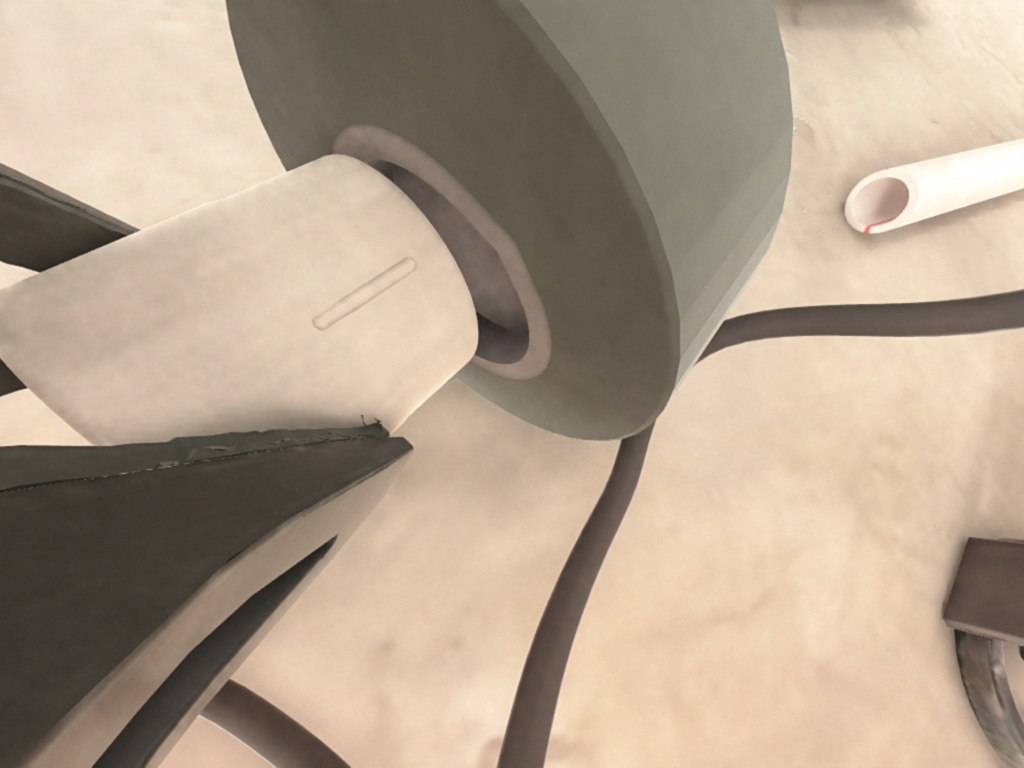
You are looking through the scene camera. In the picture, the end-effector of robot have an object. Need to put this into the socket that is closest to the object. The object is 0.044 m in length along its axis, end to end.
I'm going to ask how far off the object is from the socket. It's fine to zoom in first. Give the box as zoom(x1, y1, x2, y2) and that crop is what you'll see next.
zoom(130, 0, 670, 540)
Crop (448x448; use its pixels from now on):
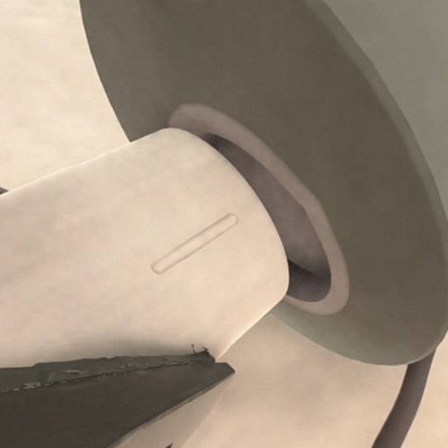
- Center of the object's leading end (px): [222, 228]
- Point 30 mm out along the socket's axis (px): [149, 326]
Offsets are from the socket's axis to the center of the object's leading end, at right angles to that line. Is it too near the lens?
No
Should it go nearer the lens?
Yes
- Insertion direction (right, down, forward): [0.63, -0.70, 0.34]
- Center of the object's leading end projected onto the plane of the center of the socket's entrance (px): [236, 217]
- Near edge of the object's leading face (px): [259, 193]
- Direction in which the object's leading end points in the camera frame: [0.62, -0.64, 0.45]
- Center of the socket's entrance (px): [256, 232]
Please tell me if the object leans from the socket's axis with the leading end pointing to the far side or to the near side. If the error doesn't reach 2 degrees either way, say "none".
Far side
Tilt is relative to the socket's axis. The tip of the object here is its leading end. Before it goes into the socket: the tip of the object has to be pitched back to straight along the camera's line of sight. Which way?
Toward the lens
